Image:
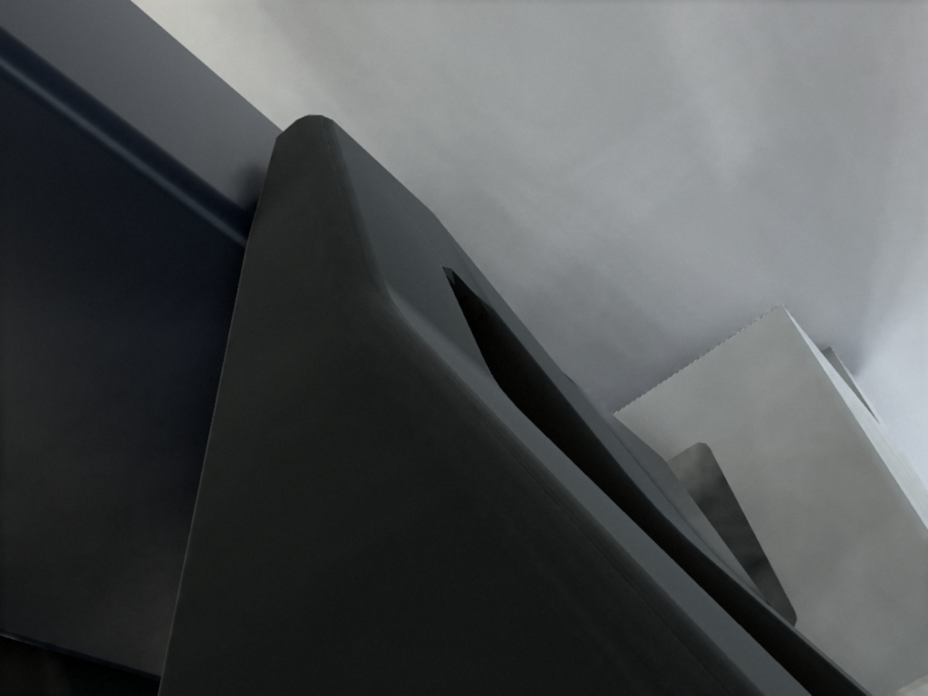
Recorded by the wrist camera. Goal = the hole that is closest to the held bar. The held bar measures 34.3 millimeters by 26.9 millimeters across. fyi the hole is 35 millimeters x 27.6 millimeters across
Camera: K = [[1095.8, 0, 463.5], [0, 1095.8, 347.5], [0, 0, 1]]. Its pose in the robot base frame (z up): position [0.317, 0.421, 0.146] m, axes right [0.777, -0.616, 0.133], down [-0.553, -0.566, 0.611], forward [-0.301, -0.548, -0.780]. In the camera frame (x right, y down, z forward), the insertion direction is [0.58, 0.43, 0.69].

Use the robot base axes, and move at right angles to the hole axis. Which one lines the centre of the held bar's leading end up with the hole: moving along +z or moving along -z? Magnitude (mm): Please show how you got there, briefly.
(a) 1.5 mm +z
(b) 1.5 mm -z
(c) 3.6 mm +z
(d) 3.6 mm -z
Move toward the bottom of the picture ≈ -4.0 mm, along [-0.81, -0.12, 0.57]
Move to the far side ≈ 1.7 mm, along [-0.58, 0.16, -0.80]
z: -4.0 × 0.57 + 1.7 × -0.8 = -3.6 mm
Final answer: d

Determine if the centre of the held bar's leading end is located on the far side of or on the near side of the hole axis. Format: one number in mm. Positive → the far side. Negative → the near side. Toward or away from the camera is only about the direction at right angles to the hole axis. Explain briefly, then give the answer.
Leading end at [608, 619], hole at [631, 595]
Gap along the axis ≈ 4.7 mm
Pushed straight in, it lands at [626, 629]
Its miss has a component of 11.8 px to the near side
Scale that way ≈ 7.0 px/mm
Offset = 11.8 / 7.0 = 1.7 mm
Final answer: -1.7

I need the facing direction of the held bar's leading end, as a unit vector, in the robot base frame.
[-0.03, -0.98, -0.22]

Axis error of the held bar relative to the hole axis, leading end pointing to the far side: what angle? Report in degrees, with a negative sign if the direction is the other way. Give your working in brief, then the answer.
If it were straight, the held bar would be seen about 32° from end-on
It's seen about 31° from end-on
Its rear end leans 32 - 31 = 1° to the near side, so its leading end points to the far side
Final answer: +1

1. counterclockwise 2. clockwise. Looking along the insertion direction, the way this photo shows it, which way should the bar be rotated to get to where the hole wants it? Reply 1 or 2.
2

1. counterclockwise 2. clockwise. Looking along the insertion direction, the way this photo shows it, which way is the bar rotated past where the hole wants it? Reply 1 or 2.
1

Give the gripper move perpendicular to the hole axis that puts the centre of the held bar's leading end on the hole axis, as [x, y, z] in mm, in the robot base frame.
[2.3, 0.7, -3.6]

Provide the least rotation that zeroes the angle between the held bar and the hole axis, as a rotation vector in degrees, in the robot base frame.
[-1, 0, 2]
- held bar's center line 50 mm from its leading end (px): [352, 475]
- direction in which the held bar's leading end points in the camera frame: [0.55, 0.43, 0.71]
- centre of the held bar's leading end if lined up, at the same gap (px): [613, 584]
